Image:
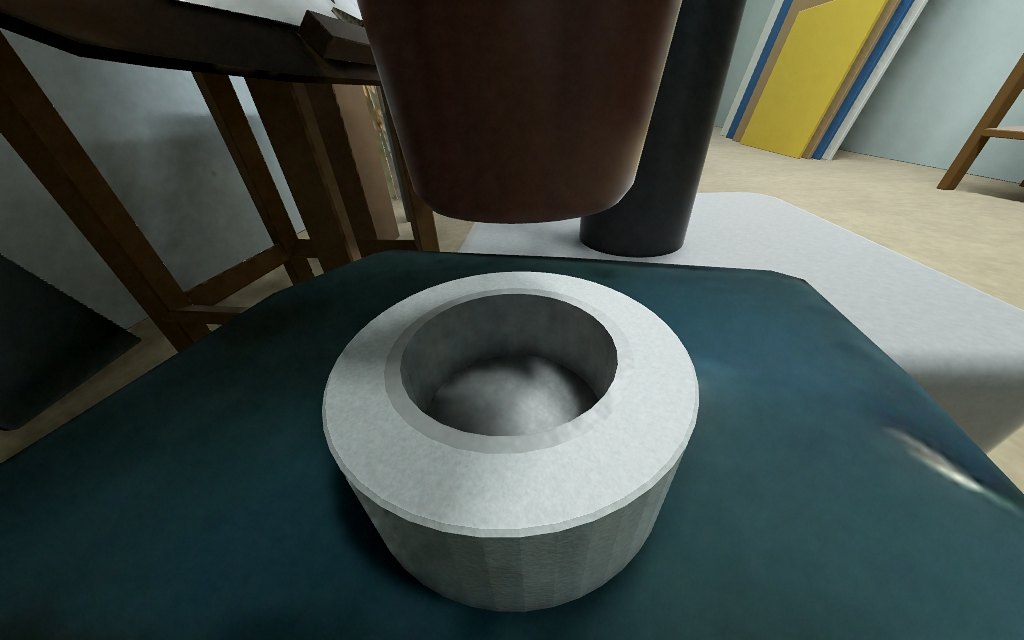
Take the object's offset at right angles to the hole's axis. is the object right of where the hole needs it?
yes
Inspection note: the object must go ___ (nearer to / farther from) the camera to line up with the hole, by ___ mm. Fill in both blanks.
Nearer to, 13 mm
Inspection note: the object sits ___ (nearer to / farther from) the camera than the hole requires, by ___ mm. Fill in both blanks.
Farther from, 13 mm
